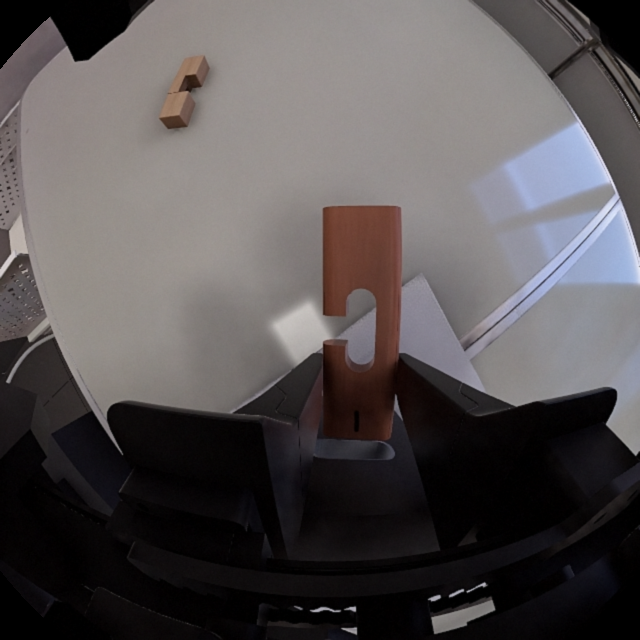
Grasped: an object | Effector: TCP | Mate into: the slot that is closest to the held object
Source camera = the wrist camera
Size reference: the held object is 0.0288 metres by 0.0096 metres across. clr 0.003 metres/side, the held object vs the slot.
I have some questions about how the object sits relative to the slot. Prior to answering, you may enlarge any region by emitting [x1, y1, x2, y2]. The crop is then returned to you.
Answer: [160, 170, 490, 500]
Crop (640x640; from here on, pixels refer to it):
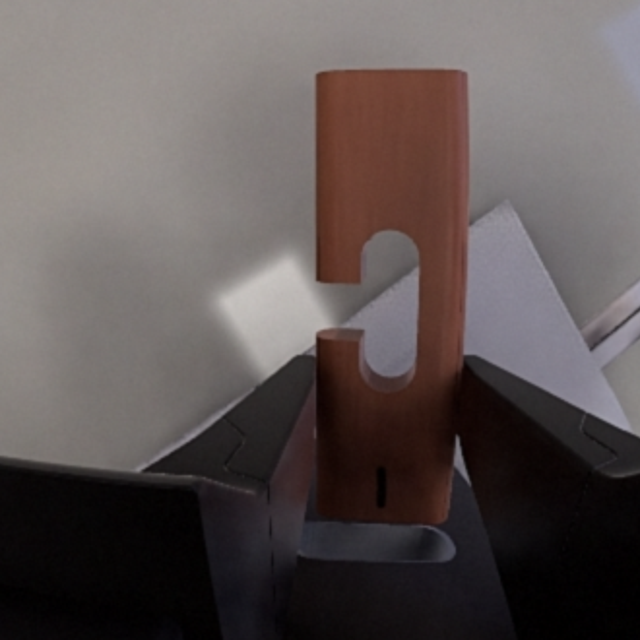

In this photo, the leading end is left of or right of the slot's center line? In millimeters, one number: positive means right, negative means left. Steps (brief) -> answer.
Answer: Leading end at [381, 510], slot at [372, 541]
Gap along the axis ≈ 8.6 mm
Pushed straight in, it lands at [375, 543]
Its miss has a component of 3.3 px right
Scale that way ≈ 4.49 px/mm
Offset = 3.3 / 4.49 = 0.7 mm
Answer: 0.7

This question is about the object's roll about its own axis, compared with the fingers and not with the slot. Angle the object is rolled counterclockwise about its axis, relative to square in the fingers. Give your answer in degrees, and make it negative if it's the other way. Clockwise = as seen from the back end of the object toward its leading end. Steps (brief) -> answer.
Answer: Across its leading end, its midline runs from [316, 504] to [447, 513]
Square in the fingers, that would run from [315, 511] to [446, 507]
So it's rolled about 11° clockwise
Answer: -11

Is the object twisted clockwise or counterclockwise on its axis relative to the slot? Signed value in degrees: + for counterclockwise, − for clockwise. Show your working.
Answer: Across its leading end, its midline runs from [316, 504] to [447, 513]
Matched to the slot, that would run from [315, 513] to [445, 505]
So it's rolled about 14° clockwise
Answer: -14

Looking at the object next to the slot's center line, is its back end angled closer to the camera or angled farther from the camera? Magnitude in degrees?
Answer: Closer, 6°

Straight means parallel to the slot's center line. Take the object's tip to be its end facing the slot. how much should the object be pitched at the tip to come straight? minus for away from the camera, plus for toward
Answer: +6°

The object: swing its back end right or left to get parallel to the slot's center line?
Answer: Right

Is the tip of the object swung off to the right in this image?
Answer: Yes.
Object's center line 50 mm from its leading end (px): [391, 280]
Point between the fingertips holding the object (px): [376, 380]
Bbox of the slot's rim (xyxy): [294, 522, 449, 560]
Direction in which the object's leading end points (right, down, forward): [0.00, 0.99, 0.16]
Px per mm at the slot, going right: 4.5
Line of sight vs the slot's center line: 60°
